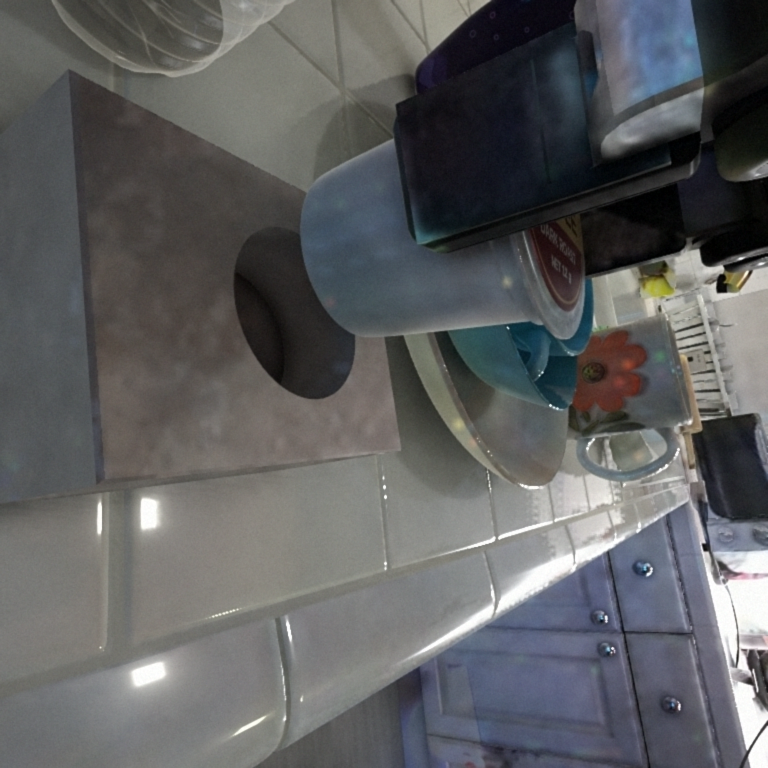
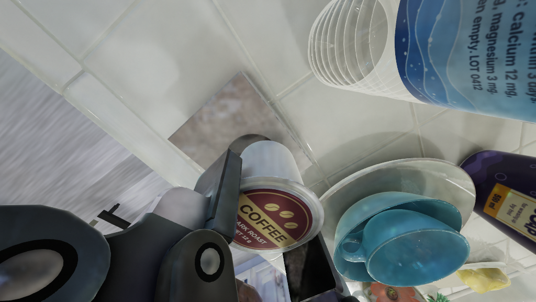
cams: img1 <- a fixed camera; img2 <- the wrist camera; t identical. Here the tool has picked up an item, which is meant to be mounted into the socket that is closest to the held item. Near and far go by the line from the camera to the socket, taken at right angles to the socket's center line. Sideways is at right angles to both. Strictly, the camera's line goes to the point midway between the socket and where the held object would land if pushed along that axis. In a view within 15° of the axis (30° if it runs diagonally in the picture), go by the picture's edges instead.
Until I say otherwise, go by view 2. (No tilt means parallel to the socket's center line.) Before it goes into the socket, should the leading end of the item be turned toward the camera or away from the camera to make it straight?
away
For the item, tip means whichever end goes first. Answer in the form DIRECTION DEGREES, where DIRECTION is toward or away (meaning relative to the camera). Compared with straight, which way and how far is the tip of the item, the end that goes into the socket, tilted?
toward 3
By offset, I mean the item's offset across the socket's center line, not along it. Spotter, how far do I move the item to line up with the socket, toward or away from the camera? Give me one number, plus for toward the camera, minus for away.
-3.4 mm
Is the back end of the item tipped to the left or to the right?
left
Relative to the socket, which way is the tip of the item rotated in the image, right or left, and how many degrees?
Right, 5 degrees
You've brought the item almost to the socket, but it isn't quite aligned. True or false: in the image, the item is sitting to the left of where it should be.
False
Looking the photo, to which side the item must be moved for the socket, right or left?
Left
